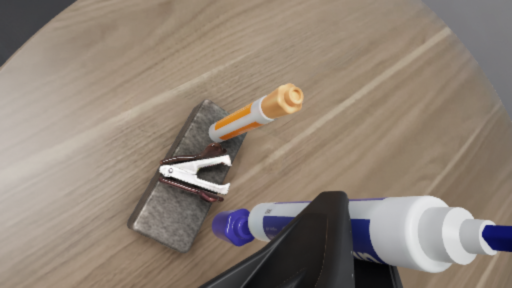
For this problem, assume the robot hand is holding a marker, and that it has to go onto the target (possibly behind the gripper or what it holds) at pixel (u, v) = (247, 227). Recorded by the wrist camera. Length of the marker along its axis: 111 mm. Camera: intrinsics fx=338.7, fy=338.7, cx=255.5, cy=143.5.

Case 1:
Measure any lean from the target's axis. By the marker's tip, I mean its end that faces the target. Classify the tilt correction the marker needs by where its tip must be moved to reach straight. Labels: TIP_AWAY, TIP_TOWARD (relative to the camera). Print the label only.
TIP_TOWARD
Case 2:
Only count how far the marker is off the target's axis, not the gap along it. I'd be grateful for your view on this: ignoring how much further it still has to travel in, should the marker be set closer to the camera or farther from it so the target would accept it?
closer
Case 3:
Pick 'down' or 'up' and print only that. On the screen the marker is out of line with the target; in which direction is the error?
up
